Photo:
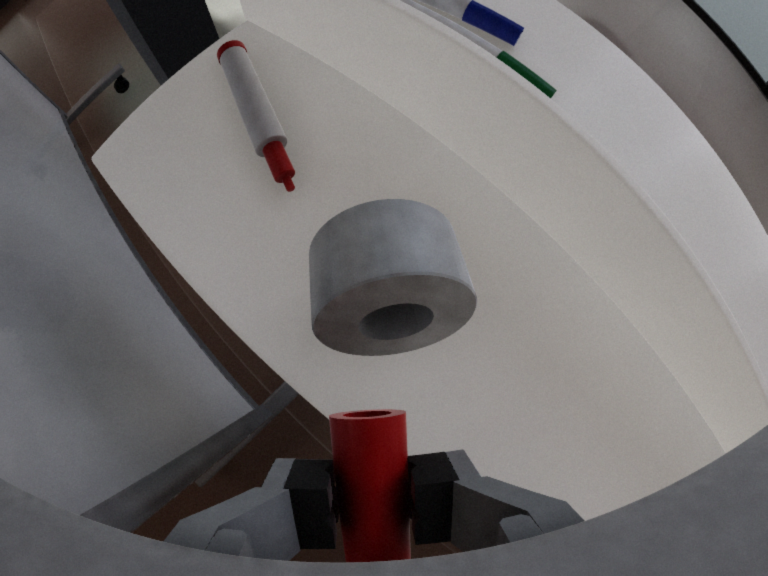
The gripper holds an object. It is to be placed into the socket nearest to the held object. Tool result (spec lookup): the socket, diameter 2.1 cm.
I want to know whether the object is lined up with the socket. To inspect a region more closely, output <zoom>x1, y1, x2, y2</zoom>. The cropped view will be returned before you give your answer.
<zoom>130, 136, 570, 576</zoom>
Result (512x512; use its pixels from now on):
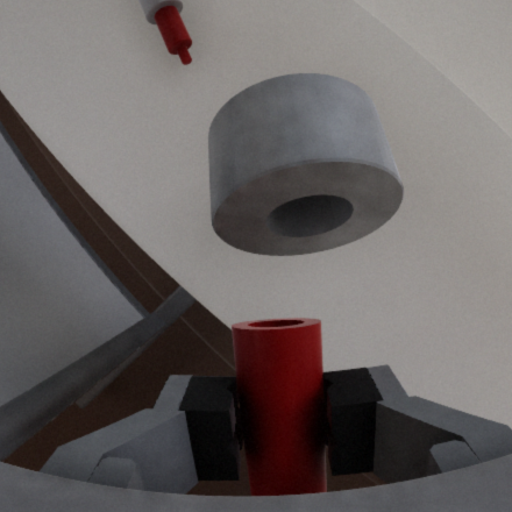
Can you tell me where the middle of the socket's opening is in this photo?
(310, 217)
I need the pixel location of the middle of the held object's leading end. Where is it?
(276, 323)
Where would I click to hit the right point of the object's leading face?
(321, 320)
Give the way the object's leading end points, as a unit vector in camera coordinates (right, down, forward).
[-0.06, -0.97, 0.24]
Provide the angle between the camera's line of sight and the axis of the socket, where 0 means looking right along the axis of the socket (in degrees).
64°
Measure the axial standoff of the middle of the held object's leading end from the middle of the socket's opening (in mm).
24.1 mm
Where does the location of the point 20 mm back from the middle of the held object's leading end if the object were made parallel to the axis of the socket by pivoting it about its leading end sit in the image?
(290, 416)
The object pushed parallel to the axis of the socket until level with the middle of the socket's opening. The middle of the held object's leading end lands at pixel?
(262, 223)
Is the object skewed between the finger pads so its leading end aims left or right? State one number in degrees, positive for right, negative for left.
-1
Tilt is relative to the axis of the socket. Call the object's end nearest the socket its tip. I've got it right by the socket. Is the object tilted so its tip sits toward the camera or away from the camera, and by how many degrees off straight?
Tip toward the camera, 19°
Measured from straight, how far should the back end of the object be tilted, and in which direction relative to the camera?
19°, toward the camera
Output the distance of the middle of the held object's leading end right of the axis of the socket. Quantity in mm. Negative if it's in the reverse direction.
-11.2
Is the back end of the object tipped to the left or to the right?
left
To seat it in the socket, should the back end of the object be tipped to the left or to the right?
right
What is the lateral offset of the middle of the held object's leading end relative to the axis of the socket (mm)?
11.2 mm
